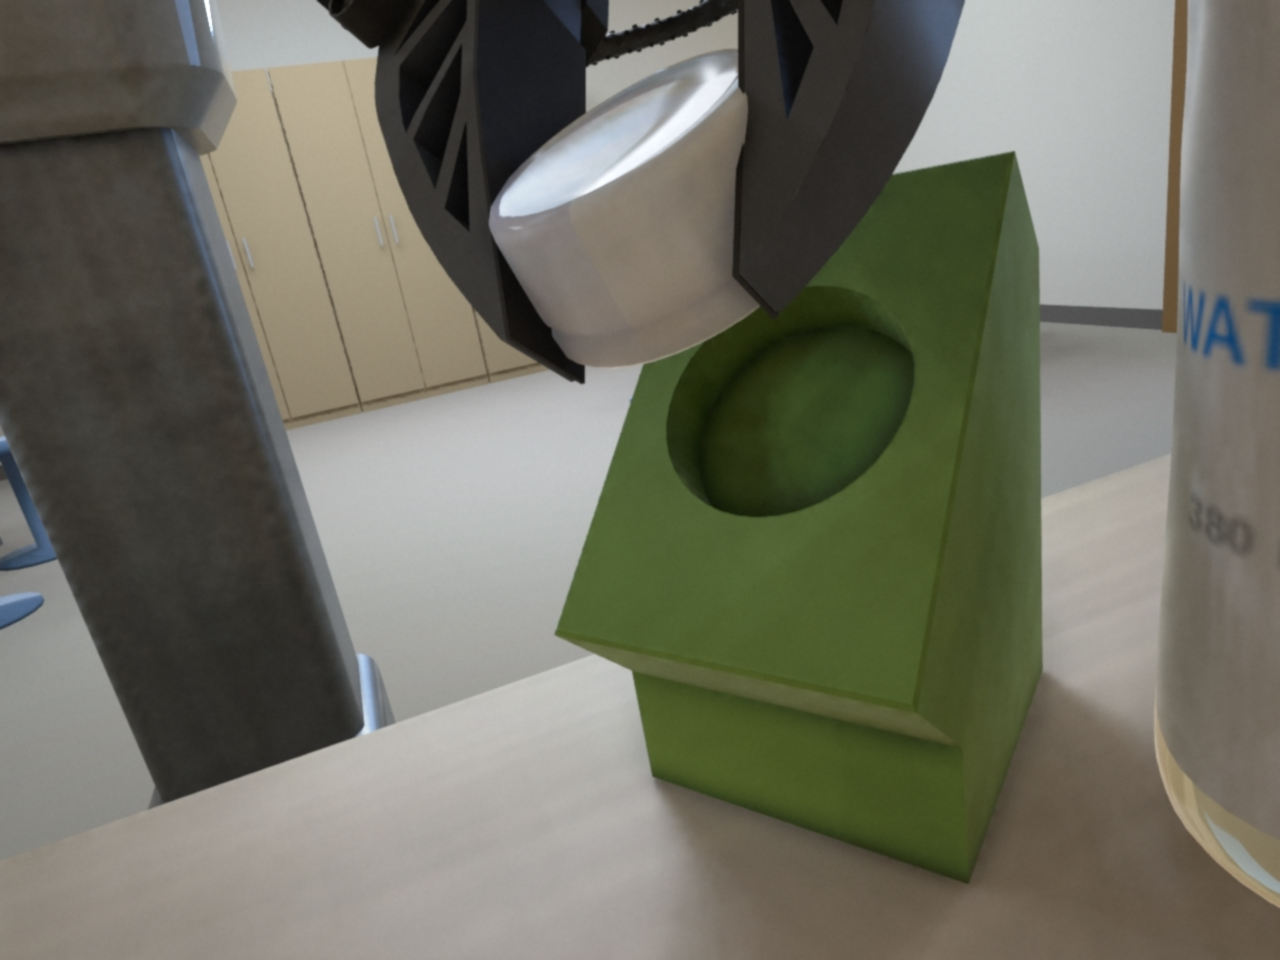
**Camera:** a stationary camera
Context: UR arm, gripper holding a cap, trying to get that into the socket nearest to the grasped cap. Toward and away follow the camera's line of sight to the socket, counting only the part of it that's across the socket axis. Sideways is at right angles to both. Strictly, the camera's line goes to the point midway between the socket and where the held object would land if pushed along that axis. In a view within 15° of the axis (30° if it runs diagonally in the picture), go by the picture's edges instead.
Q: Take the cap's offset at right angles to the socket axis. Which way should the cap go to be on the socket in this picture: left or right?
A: left
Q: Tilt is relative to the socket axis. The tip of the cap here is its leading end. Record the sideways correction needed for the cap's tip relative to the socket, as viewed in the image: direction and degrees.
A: Right, 9°
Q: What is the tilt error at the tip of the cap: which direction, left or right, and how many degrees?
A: Left, 9°
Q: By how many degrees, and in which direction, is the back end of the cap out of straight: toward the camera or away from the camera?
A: 15°, away from the camera
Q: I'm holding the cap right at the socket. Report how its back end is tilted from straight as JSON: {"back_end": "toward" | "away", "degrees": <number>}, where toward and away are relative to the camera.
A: {"back_end": "away", "degrees": 15}
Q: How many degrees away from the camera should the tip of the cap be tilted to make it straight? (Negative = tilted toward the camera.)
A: 15°
